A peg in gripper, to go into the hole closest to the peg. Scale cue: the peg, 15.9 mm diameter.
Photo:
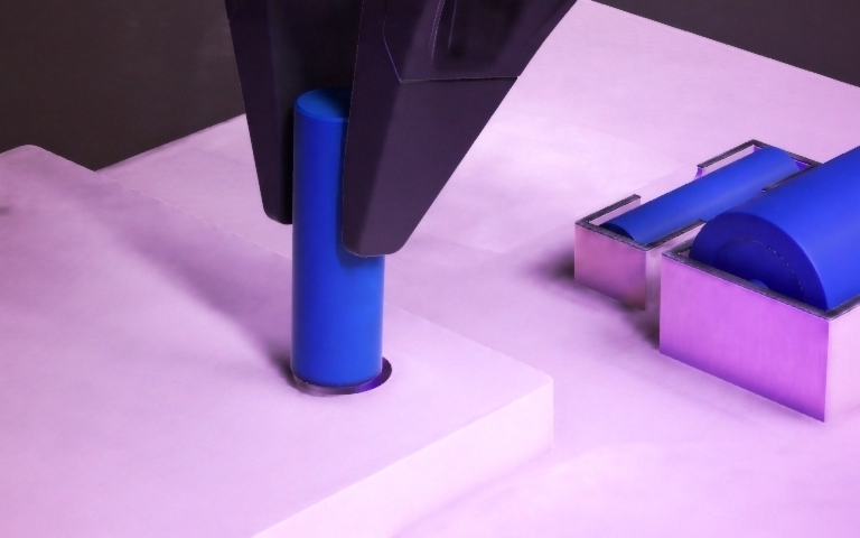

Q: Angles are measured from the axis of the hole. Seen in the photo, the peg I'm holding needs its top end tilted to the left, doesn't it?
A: Yes

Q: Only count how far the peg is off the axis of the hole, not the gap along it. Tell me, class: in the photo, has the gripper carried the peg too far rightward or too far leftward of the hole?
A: It has carried it too far leftward.

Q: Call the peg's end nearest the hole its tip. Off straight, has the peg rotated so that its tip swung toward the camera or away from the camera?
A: Toward the camera

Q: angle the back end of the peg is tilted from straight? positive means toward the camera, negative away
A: -2.4°

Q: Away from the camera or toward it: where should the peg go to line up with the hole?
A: Away from it

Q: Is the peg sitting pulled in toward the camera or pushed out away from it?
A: Pulled in toward the camera, 3 mm.
